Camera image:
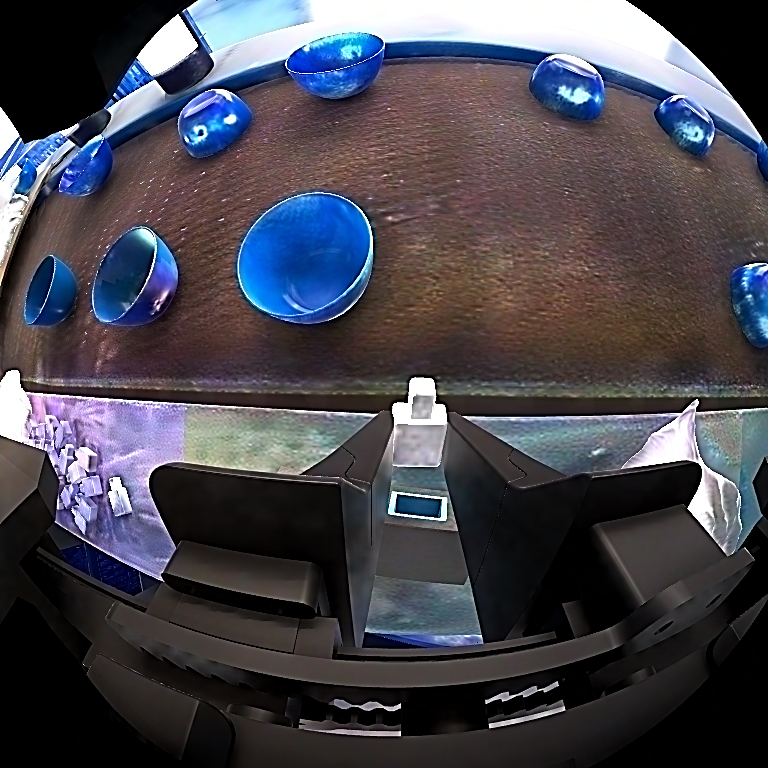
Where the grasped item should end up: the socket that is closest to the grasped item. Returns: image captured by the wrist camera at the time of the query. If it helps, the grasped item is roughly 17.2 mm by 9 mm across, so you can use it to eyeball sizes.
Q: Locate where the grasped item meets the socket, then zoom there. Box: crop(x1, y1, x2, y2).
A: crop(310, 370, 510, 570)
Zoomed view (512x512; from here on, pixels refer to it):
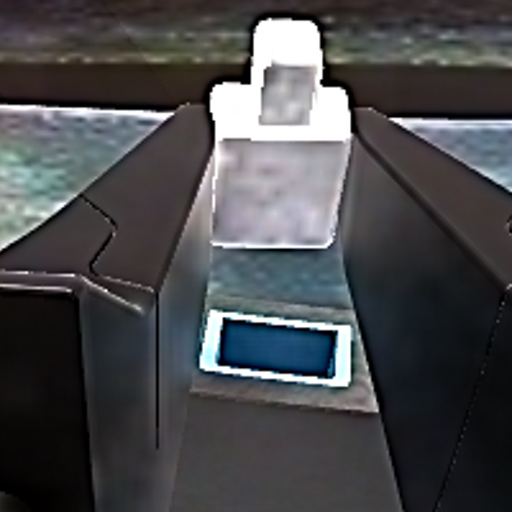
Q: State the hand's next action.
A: Swing the grasped item's rear end 9 degrees further from the camera, pivoting on its leading end. Twist it 7 degrees clockwise, as seen from its rear end. Shift the grasped item 4 mm to the right and 3 mm nearer to the camera. Then push it straight in.
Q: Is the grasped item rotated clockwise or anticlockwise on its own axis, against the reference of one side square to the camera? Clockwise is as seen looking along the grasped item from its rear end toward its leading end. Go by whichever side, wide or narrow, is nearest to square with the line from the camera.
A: Anticlockwise
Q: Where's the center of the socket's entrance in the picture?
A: x=277, y=348
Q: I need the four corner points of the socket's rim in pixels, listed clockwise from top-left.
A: x=222, y=317, x=337, y=330, x=335, y=379, x=213, y=365
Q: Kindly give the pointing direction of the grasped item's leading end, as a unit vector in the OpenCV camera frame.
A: [-0.02, 0.79, 0.61]
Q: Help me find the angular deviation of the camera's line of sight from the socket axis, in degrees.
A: 41
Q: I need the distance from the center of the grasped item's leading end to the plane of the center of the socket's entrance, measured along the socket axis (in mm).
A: 22
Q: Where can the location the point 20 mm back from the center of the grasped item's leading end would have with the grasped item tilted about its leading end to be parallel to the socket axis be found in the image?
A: x=282, y=104
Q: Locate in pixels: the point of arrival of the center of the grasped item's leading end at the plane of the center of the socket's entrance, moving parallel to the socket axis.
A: x=255, y=330
